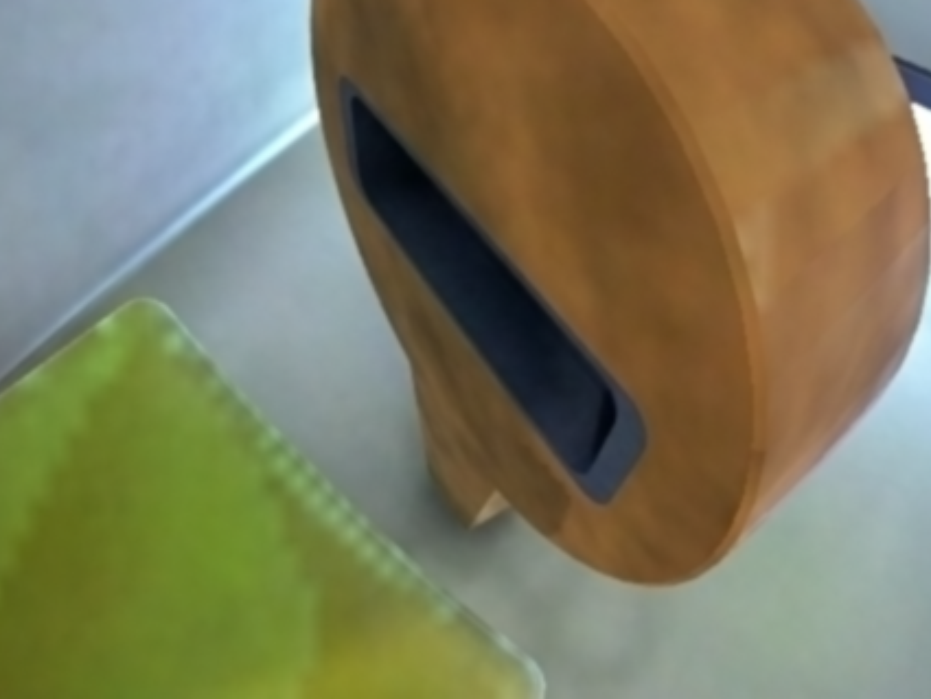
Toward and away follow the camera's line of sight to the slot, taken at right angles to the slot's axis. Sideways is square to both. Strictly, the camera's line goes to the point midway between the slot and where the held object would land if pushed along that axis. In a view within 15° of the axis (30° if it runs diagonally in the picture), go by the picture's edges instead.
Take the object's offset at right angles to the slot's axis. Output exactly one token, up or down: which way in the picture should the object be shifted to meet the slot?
up
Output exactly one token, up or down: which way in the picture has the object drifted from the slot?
down
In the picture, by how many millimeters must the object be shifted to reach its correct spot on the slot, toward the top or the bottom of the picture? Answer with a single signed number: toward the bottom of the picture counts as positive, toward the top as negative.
-19.2 mm
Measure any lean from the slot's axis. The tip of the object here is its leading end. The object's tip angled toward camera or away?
away
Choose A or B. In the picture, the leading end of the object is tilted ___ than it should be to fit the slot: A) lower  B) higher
B
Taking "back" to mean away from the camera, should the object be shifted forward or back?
back
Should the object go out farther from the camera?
Yes
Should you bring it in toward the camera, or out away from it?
Out away from it
